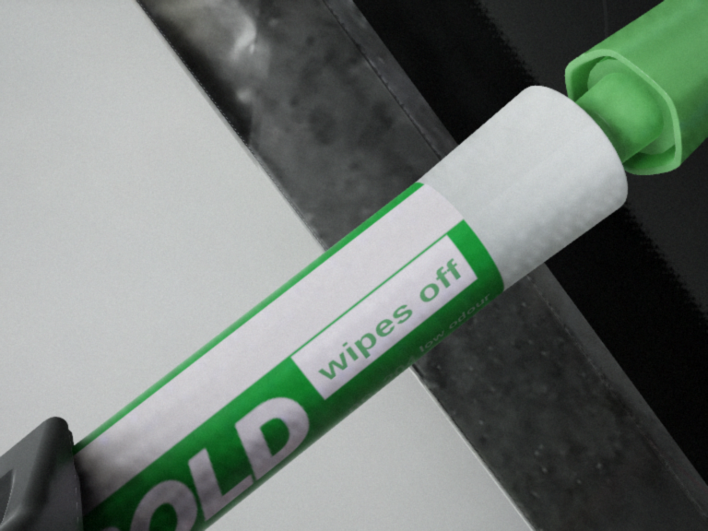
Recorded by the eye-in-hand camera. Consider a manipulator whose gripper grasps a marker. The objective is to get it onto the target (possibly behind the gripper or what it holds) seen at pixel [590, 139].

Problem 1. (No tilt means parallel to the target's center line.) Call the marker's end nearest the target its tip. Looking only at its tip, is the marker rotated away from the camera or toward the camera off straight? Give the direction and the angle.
Toward the camera, 5°
